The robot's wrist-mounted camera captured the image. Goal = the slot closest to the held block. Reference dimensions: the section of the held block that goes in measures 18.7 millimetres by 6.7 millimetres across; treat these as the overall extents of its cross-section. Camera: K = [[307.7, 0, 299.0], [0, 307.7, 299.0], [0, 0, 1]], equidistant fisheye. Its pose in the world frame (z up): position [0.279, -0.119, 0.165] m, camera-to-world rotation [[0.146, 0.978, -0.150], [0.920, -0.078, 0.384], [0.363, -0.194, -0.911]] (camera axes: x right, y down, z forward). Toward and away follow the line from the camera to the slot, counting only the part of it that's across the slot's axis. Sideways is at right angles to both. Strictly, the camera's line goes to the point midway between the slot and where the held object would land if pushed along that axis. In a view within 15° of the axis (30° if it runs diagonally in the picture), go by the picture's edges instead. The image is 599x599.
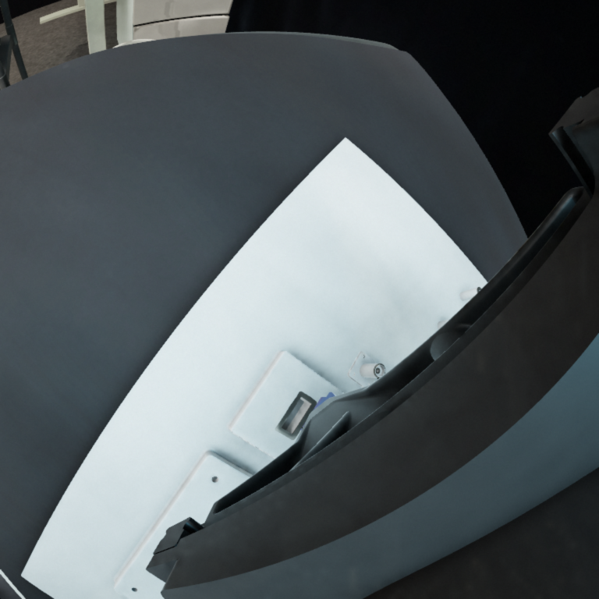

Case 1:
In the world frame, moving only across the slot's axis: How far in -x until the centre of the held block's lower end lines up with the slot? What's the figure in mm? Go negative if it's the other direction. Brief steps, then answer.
Move down in the image ≈ 3.0 mm, along [0.84, -0.55, 0.00]
Move away from the camera ≈ -2.1 mm, along [0.55, 0.84, 0.00]
x: 3.0 × 0.84 + -2.1 × 0.55 = 1.4 mm
So: -1.4

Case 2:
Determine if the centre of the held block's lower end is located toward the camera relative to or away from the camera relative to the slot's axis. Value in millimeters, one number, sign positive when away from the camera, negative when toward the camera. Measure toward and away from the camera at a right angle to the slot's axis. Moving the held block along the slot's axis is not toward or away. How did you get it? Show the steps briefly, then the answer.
Leading end at (316, 417), slot at (296, 415)
Gap along the axis ≈ 17.2 mm
Pushed straight in, it lands at (302, 411)
Its miss has a component of 3.8 px away from the camera
Scale that way ≈ 1.77 px/mm
Offset = 3.8 / 1.77 = 2.1 mm
So: +2.1

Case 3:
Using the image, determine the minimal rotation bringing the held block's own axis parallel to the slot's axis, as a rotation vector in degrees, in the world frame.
[1, 6, 0]

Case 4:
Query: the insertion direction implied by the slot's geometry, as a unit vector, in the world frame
[0.00, 0.00, -1.00]

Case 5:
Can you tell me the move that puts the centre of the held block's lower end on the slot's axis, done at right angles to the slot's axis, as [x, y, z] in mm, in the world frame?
[1.3, -3.4, 0.0]

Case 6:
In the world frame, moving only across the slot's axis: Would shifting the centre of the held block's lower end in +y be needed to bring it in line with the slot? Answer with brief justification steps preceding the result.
Move down in the image ≈ 3.0 mm, along [0.84, -0.55, 0.00]
Move away from the camera ≈ -2.1 mm, along [0.55, 0.84, 0.00]
y: 3.0 × -0.55 + -2.1 × 0.84 = -3.4 mm
So: No

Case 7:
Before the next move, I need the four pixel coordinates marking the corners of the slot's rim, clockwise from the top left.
(301, 396), (312, 403), (292, 434), (281, 427)

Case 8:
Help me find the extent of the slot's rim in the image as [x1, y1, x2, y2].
[281, 396, 312, 434]

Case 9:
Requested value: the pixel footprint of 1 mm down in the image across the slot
1.9

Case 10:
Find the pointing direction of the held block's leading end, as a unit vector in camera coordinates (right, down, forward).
[-0.36, 0.30, 0.88]

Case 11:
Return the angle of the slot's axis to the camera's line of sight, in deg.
23°

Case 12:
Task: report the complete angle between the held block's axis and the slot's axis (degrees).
6°
